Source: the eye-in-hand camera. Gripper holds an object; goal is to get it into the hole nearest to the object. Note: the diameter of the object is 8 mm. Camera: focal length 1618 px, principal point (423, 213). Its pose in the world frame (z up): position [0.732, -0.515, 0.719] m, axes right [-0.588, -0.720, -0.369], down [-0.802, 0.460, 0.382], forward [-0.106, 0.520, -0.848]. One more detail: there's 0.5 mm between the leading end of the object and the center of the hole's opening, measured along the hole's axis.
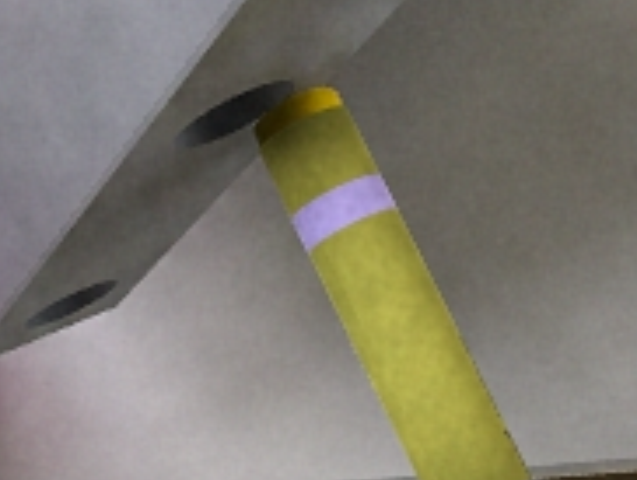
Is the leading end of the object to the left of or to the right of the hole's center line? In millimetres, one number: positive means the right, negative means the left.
4.3
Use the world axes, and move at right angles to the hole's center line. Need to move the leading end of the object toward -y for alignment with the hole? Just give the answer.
No
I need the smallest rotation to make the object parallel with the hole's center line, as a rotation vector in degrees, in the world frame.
[0, -2, 0]
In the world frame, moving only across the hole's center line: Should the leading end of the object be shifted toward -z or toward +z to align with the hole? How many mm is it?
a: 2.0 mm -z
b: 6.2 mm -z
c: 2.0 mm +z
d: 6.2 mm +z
d
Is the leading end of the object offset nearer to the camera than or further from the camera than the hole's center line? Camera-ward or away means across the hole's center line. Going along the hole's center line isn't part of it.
Further
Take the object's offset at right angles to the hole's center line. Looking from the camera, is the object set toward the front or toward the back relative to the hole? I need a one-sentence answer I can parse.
It is set toward the back.
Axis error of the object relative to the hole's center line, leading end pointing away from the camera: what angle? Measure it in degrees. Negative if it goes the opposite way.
1.7
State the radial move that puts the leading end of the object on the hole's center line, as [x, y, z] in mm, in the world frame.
[1.7, 0.7, 6.2]
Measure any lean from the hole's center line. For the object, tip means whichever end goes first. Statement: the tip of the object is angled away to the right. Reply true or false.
true
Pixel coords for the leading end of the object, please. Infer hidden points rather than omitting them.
(292, 107)
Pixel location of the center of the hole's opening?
(233, 115)
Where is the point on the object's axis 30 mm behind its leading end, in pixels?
(460, 448)
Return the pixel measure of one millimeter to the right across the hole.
13.1
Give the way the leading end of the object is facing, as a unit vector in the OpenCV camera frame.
[-0.44, -0.88, 0.15]
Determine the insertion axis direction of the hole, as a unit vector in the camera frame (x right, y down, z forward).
[-0.47, -0.87, 0.12]
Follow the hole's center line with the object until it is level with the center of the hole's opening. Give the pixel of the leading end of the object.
(289, 102)
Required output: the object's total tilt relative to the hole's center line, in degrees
2.3°
